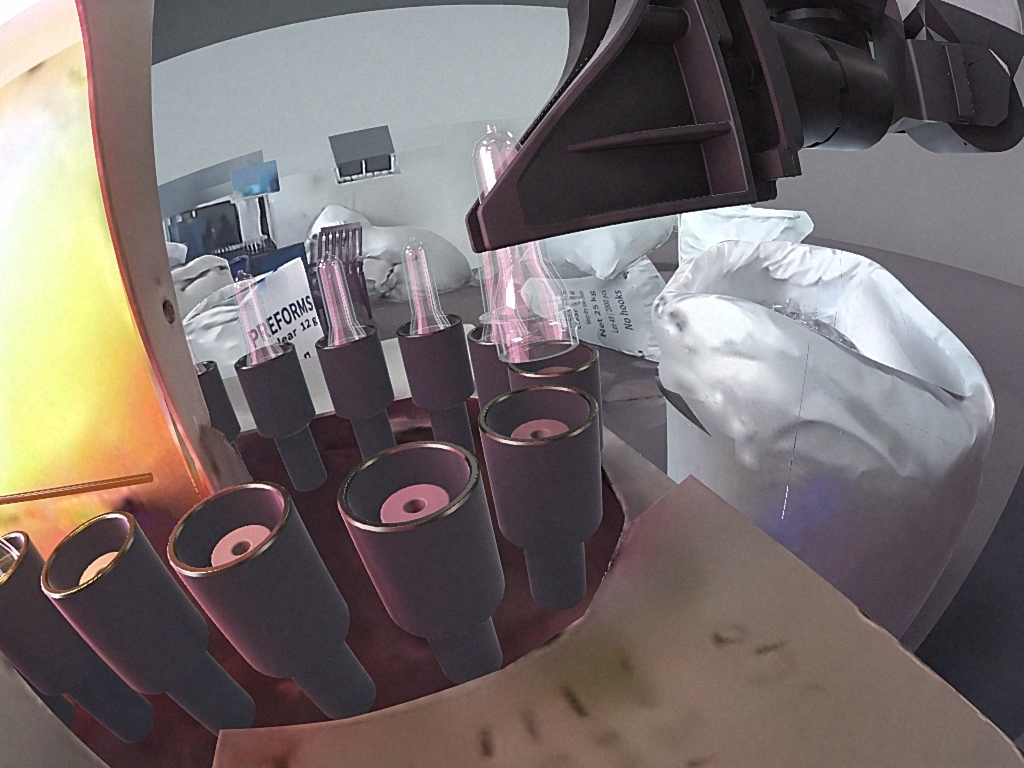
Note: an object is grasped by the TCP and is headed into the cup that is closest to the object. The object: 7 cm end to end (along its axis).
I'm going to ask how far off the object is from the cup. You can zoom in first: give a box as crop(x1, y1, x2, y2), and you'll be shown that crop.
crop(310, 0, 830, 520)
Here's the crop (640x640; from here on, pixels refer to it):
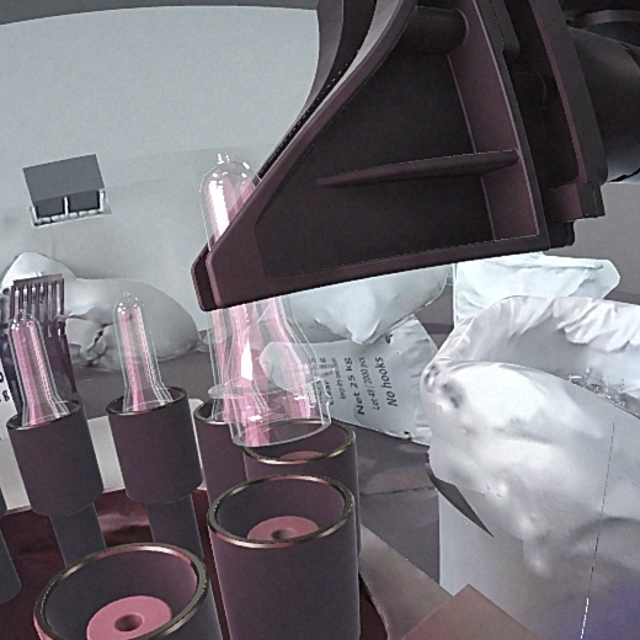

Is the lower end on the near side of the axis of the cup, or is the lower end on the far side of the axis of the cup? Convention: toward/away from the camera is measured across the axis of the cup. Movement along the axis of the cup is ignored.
far side

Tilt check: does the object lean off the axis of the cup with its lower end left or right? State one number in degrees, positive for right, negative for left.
+4

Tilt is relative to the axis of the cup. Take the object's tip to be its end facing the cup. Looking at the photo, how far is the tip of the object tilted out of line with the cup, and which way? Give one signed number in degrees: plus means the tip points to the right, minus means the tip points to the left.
4°

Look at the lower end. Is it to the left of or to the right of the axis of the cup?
right

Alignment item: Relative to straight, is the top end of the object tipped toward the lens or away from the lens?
The top end is tipped 7° away from the lens.

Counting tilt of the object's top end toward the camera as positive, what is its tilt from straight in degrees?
-7°

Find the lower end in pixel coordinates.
[281, 430]

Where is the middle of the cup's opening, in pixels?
[279, 504]

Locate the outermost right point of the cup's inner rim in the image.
[344, 496]

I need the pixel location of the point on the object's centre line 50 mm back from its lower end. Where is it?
[240, 232]

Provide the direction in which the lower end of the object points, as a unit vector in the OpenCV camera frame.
[0.20, 0.93, 0.30]

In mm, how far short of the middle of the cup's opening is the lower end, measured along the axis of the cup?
19.5 mm

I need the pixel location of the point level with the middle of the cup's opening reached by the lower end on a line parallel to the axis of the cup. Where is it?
[289, 499]

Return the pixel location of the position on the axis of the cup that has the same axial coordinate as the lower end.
[270, 435]
